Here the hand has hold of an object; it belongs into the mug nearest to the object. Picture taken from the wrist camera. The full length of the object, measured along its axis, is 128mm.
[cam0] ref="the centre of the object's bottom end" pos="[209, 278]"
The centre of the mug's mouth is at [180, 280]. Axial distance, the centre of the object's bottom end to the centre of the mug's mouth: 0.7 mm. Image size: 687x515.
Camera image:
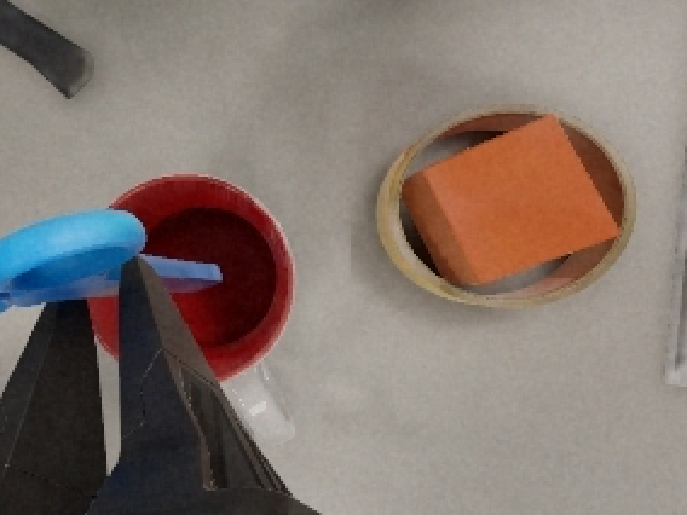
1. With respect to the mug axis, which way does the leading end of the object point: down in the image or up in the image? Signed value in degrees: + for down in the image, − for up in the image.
1
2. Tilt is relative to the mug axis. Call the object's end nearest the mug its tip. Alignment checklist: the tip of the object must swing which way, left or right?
left
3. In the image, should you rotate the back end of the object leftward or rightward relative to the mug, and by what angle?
Rightward, 17°
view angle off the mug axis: 8°
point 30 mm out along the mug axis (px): [167, 282]
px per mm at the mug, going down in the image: 2.6
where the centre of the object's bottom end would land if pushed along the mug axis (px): [209, 278]
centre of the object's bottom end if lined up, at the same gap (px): [180, 280]
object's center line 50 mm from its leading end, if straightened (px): [193, 281]
